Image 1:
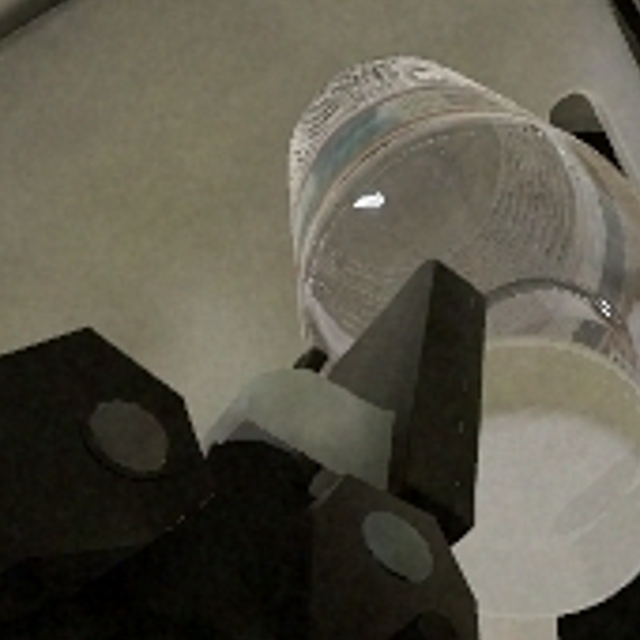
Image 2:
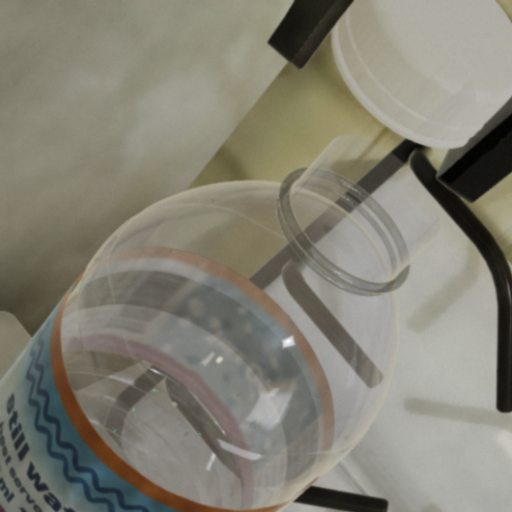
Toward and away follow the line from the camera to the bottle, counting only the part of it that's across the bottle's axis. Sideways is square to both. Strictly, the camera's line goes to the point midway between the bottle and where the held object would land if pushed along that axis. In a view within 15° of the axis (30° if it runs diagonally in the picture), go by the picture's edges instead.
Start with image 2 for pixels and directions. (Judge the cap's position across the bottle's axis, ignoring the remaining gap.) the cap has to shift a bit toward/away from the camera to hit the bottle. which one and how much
away, 3.4 mm
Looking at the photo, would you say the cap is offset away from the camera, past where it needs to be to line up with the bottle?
No
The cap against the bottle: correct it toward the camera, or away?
away
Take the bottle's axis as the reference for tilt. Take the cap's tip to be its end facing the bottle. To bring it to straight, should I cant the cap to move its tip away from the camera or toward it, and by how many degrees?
Tip toward the camera, 15°
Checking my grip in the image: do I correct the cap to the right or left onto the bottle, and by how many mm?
Right, 9.5 mm
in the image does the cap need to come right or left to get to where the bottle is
right
